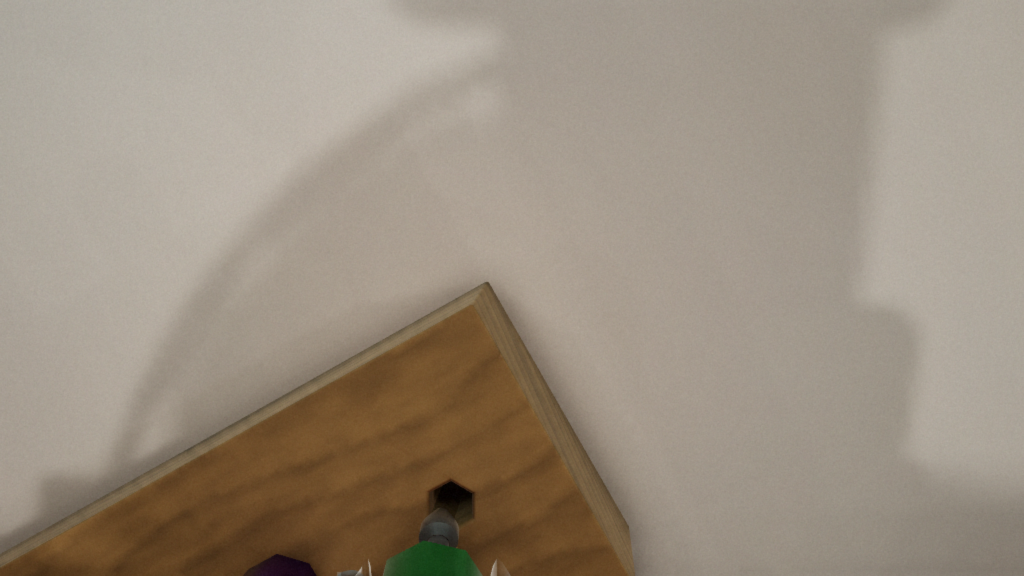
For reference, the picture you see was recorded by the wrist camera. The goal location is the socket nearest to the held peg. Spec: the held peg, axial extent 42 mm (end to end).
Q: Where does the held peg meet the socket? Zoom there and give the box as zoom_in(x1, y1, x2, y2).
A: zoom_in(360, 376, 560, 576)
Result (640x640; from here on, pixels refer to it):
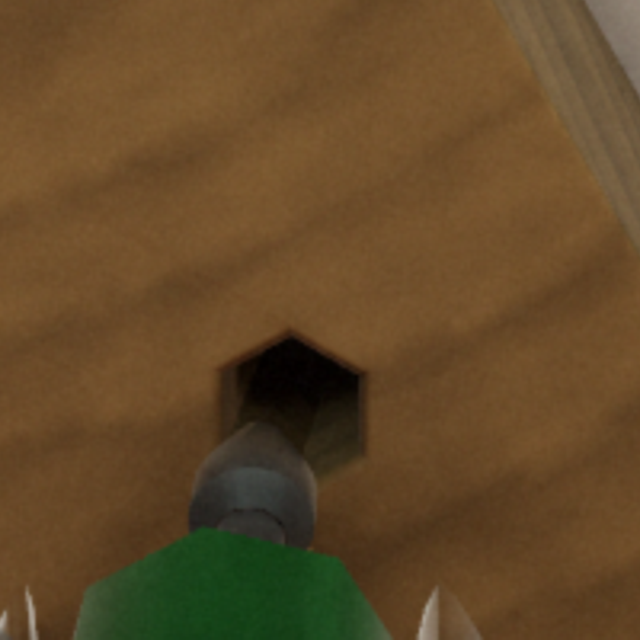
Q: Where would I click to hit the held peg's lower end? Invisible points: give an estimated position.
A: (261, 438)
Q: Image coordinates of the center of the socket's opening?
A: (290, 415)
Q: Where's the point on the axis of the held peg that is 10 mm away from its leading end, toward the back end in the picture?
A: (244, 580)
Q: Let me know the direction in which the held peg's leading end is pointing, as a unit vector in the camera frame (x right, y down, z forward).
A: [0.00, -0.30, 0.95]
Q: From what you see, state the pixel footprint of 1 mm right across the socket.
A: 24.3
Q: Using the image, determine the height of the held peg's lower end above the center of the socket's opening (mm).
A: 11.0 mm
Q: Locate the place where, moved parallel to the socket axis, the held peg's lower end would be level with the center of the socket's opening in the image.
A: (295, 347)
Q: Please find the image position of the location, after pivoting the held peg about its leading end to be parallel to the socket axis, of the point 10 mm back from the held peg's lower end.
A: (225, 535)
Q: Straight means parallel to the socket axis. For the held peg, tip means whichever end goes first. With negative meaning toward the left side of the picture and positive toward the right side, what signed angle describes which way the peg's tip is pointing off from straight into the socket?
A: -6.7°
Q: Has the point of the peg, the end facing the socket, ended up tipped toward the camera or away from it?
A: Toward the camera
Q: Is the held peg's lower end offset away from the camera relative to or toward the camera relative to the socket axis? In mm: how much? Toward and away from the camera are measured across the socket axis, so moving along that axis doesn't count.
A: Toward, 2.8 mm
